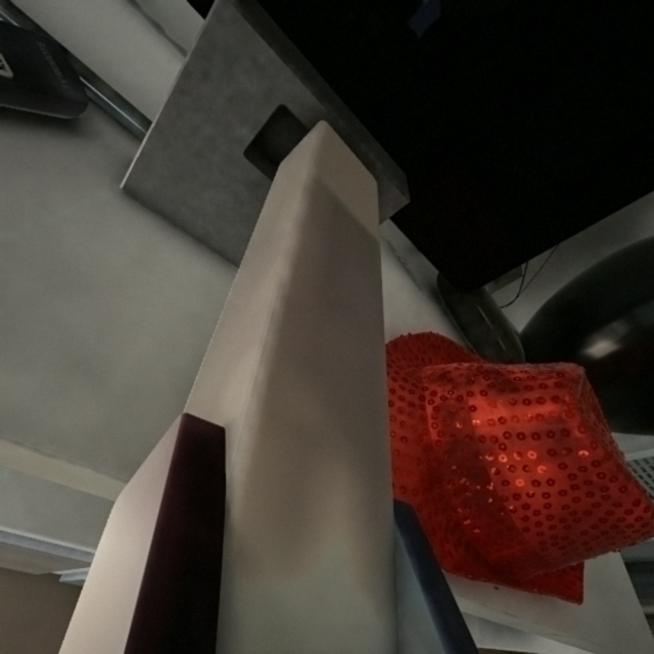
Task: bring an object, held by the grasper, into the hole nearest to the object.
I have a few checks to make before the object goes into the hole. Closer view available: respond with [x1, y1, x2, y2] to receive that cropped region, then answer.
[110, 0, 510, 400]
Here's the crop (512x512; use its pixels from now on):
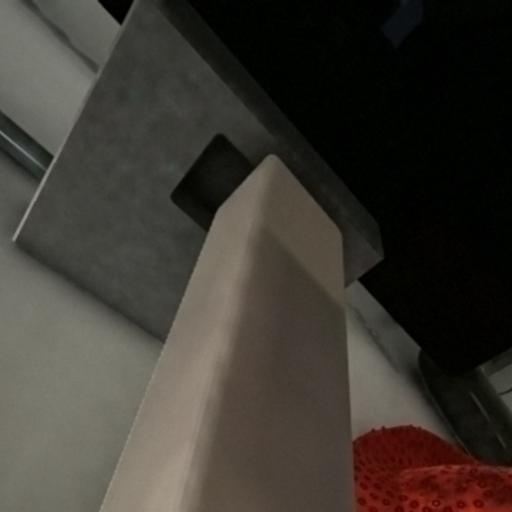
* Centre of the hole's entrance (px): (235, 207)
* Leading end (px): (280, 220)
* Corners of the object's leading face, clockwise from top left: (274, 150), (342, 230), (285, 277), (218, 210)
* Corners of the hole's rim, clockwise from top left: (219, 129), (303, 217), (249, 269), (167, 197)
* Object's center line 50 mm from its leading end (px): (265, 306)
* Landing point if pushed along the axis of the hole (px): (281, 213)

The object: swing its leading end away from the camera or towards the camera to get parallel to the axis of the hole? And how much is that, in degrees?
Towards, 1°

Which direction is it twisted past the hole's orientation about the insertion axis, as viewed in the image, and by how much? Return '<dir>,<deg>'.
clockwise,2

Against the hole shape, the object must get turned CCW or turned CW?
CCW
